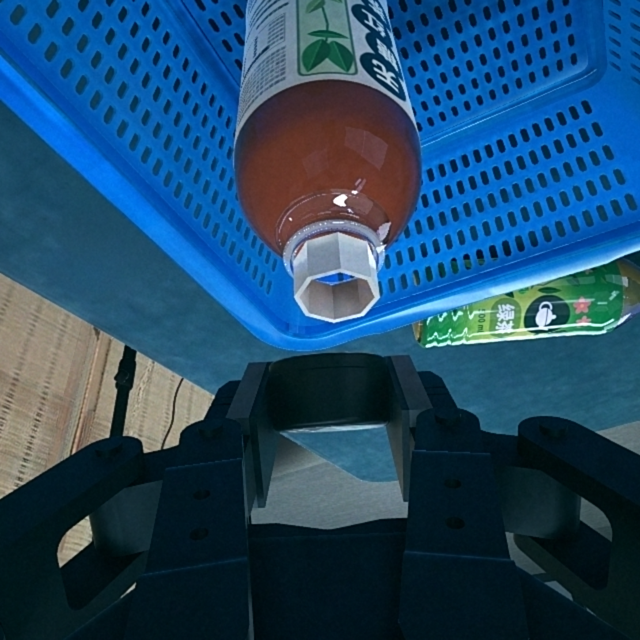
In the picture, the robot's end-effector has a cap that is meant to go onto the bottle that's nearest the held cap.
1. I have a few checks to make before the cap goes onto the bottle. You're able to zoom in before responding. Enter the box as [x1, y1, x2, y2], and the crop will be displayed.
[190, 160, 480, 450]
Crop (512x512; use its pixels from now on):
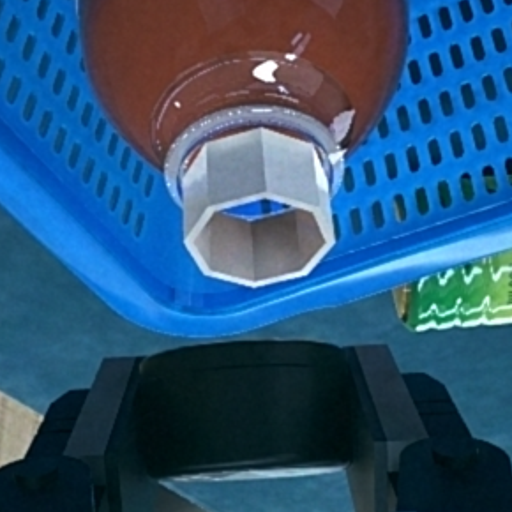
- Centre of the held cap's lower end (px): (243, 358)
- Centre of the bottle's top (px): (260, 242)
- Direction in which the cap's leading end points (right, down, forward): [-0.05, -0.97, 0.24]
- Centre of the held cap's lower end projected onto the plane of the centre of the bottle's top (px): (236, 225)
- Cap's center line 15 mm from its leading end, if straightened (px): (248, 449)
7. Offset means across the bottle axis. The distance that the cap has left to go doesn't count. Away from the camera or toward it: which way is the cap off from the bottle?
toward
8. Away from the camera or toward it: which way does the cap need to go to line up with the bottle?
away
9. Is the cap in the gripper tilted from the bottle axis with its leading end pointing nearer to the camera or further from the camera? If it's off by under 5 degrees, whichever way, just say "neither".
Nearer
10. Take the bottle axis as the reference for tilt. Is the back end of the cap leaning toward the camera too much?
No
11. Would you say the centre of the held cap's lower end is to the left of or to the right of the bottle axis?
Left
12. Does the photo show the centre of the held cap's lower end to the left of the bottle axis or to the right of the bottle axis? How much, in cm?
Left, 0.4 cm
